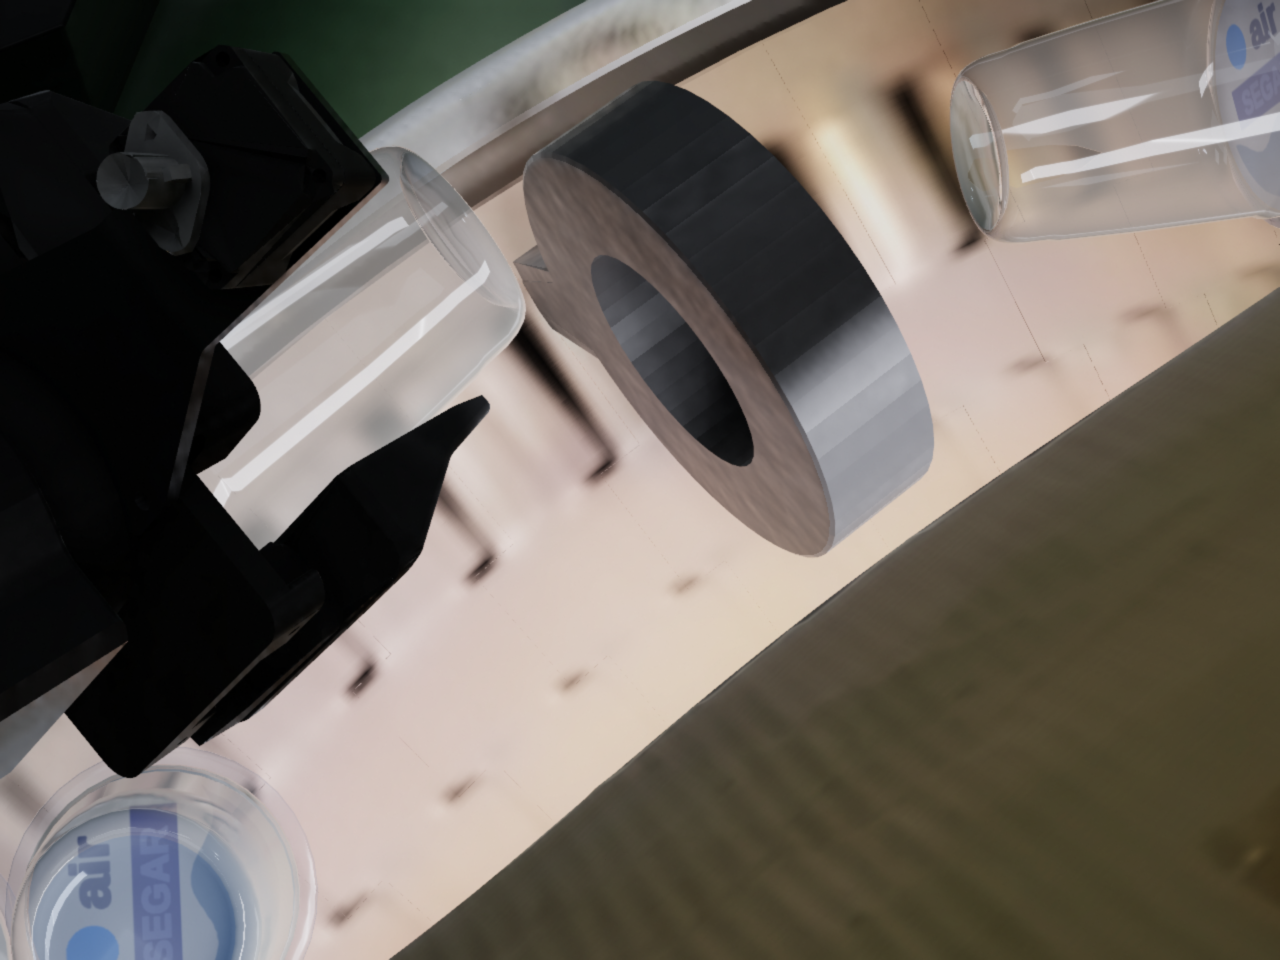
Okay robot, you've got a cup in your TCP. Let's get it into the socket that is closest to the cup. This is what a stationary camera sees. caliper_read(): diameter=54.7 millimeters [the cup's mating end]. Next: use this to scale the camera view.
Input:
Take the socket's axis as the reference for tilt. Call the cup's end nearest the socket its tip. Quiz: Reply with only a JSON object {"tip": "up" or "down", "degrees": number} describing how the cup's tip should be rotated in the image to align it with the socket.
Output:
{"tip": "down", "degrees": 2}
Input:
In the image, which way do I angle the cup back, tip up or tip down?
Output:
Tip down
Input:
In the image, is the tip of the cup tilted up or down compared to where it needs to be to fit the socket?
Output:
up
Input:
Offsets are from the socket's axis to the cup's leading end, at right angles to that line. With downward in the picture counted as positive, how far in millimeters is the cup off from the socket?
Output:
-50 mm
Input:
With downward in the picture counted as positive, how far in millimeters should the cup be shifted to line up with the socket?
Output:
+50 mm
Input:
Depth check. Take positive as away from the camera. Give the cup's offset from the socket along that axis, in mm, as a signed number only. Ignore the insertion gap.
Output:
-11
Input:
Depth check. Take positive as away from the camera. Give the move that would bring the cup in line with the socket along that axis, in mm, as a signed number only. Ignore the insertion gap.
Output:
+11
